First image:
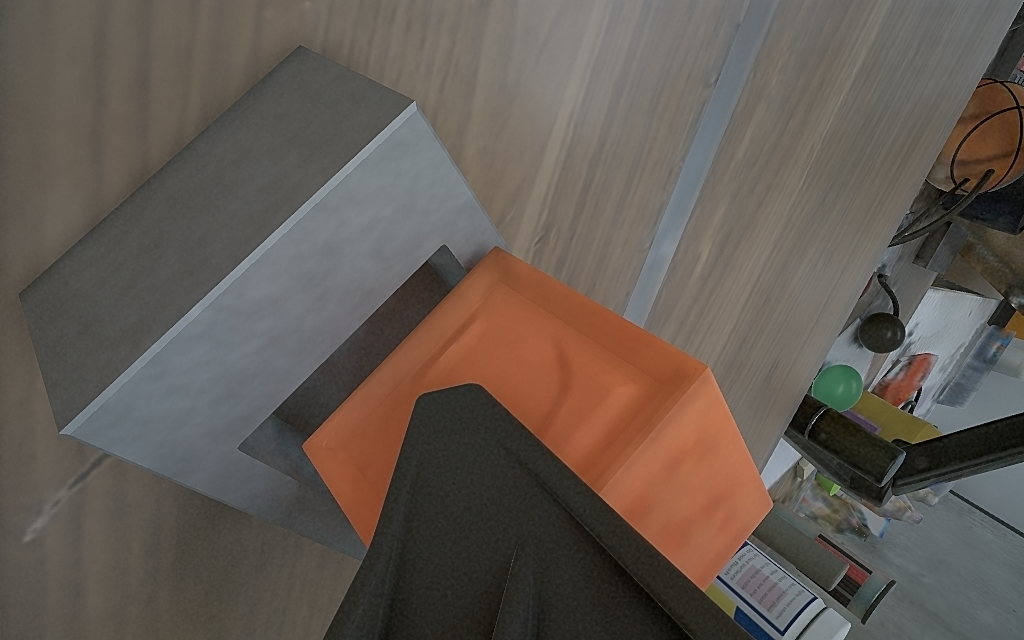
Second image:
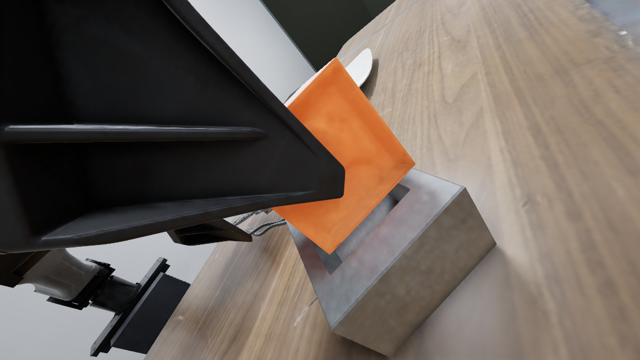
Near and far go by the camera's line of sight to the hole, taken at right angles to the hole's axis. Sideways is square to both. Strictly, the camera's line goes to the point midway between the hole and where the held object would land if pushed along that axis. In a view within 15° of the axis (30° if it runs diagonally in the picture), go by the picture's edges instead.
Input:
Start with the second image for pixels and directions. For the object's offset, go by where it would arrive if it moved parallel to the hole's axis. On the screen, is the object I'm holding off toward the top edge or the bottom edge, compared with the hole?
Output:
top
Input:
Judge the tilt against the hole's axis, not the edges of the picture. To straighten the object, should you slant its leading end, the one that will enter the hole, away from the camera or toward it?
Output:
away
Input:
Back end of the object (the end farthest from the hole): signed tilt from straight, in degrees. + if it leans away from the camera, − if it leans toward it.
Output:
6°
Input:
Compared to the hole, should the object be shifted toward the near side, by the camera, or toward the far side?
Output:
Toward the far side, 3.9 mm.
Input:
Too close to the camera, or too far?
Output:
Too close.
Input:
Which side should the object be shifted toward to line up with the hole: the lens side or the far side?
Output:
the far side
